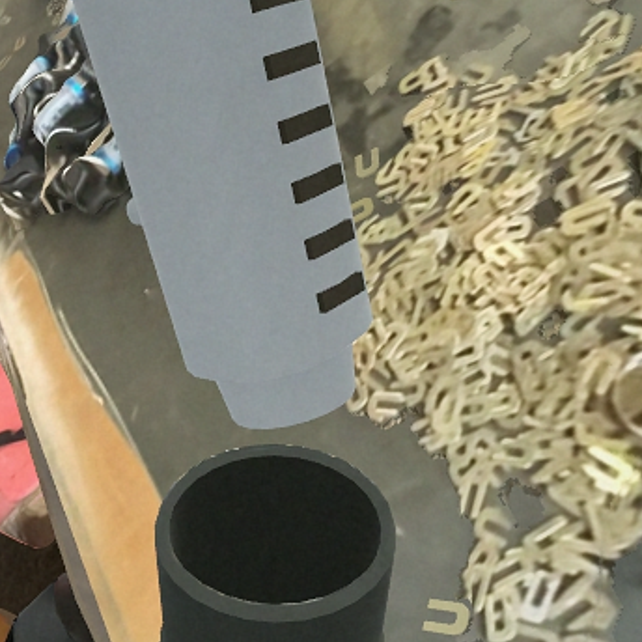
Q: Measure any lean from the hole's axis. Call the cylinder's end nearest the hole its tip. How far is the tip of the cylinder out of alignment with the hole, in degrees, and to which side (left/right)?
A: 14.8 degrees, right

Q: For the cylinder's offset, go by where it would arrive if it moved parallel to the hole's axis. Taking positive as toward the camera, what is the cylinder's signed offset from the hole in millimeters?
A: -2.4 mm

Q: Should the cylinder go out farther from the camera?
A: No

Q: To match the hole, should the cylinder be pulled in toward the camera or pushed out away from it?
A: Pulled in

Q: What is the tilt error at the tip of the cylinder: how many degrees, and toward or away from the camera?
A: 15.7° toward the camera

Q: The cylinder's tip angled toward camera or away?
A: toward

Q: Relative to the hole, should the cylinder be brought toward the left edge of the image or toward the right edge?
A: It should be brought toward the left edge.

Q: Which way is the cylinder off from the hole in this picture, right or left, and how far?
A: Right, 1.3 mm
